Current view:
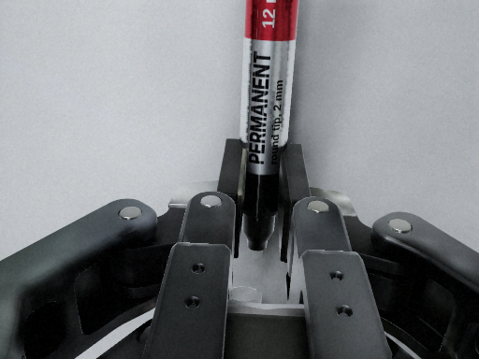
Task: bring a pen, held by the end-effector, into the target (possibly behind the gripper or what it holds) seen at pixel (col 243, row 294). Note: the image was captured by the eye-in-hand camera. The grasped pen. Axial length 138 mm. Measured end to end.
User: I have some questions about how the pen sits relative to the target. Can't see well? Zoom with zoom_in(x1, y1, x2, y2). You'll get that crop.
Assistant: zoom_in(190, 140, 360, 310)
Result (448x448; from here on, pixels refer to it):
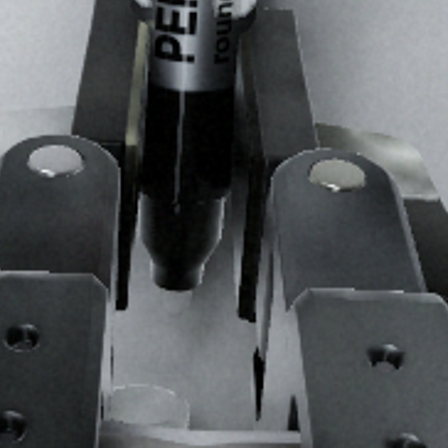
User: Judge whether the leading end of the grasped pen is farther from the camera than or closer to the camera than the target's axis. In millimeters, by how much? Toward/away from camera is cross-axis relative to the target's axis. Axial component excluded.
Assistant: closer, 0.1 mm
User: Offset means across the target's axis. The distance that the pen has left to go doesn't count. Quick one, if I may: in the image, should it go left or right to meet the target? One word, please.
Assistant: left
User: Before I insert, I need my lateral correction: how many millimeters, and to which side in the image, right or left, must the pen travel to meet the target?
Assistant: 4.2 mm, left
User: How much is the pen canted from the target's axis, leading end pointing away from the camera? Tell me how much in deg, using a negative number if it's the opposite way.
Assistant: +11
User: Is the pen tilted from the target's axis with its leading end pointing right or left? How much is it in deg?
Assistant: left, 1°
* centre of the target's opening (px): [140, 404]
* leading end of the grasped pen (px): [174, 316]
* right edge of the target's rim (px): [182, 406]
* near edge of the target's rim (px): [139, 424]
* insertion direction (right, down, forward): [-0.02, 0.98, 0.22]
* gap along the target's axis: 13.2 mm
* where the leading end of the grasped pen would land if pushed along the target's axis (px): [171, 406]
